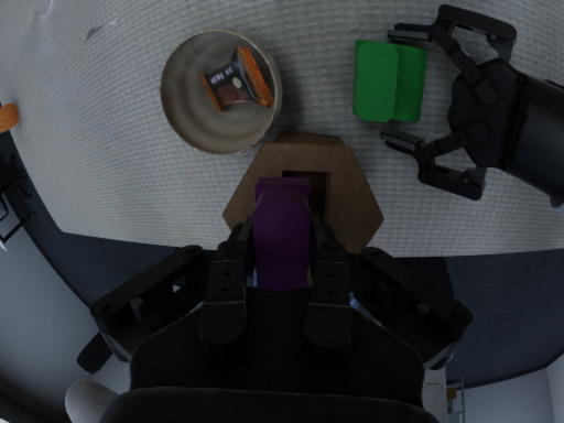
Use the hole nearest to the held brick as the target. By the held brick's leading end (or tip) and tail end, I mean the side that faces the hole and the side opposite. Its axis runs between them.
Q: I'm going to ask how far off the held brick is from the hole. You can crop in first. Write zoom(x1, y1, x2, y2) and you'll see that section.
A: zoom(180, 130, 360, 310)
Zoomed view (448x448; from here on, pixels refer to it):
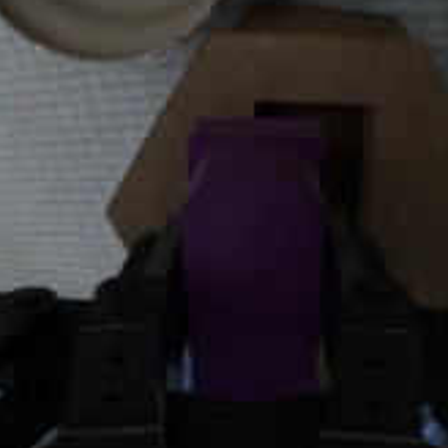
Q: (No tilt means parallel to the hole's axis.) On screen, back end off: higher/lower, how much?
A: Lower, 12°
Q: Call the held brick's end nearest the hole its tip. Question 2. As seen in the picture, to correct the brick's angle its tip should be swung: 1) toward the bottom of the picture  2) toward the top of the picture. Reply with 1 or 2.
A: 1
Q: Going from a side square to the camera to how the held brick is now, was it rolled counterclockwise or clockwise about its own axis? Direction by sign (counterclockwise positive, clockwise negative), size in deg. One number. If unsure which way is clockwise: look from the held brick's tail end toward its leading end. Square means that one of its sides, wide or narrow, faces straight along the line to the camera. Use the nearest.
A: 3
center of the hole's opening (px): (310, 219)
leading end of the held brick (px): (257, 232)
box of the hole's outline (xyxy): [247, 100, 376, 327]
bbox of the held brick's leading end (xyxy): [195, 116, 320, 330]
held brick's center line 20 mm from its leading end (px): (255, 269)
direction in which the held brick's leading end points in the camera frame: [0.03, -0.39, 0.92]
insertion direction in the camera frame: [0.03, -0.19, 0.98]
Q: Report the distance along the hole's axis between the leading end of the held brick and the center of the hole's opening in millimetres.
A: Unclear when looking along the axis: roughly 7 to 26 mm. A look from the side would help.
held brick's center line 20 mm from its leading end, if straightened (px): (255, 252)
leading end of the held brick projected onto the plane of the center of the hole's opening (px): (259, 218)
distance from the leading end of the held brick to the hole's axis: 15.0 mm
